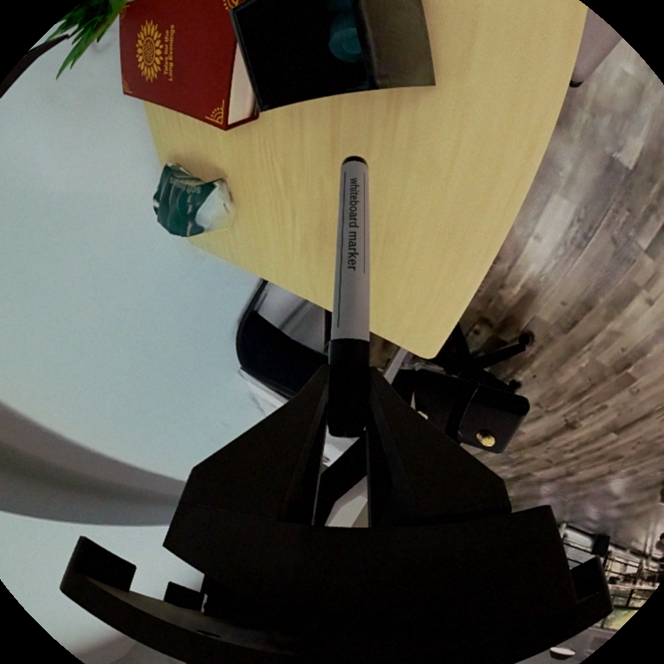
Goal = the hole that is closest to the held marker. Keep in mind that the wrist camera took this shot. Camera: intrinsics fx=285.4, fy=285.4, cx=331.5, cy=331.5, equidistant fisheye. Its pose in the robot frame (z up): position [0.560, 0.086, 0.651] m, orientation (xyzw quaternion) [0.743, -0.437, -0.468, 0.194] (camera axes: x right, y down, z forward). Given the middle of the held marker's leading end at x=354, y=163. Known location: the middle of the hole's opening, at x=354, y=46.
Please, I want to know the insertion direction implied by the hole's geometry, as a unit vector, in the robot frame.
[0.48, 0.51, -0.71]
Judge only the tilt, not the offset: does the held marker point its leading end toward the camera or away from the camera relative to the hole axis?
Away
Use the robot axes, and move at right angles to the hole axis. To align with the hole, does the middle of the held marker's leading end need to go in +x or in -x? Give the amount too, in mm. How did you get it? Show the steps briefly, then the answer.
Move right ≈ 0.0 mm, along [0.22, -0.86, -0.47]
Move away from the camera ≈ -3.7 mm, along [-0.85, 0.07, -0.53]
x: 0.0 × 0.22 + -3.7 × -0.85 = 3.1 mm
Answer: 3.1 mm +x
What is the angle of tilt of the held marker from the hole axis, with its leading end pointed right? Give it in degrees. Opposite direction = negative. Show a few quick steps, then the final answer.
Leading end at x=354, y=163
50 mm back along its center line: x=353, y=232
If it were straight, that would be at x=353, y=243
The difference has a component of 0.3 px left
At about 1.98 px/mm, that's 0.3 / 1.98 = 0.2 mm
Its tail end leans asin(0.2 / 50) = 0° that way
Answer: 0
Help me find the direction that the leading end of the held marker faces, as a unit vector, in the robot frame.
[0.26, 0.51, -0.82]
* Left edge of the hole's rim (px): x=342, y=46
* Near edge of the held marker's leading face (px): x=354, y=154
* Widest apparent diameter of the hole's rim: 23 px
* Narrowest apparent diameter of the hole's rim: 16 px
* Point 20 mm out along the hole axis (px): x=354, y=58
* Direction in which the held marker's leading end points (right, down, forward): [0.05, -0.97, 0.23]
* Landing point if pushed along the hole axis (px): x=354, y=49
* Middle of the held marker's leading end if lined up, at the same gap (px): x=354, y=160
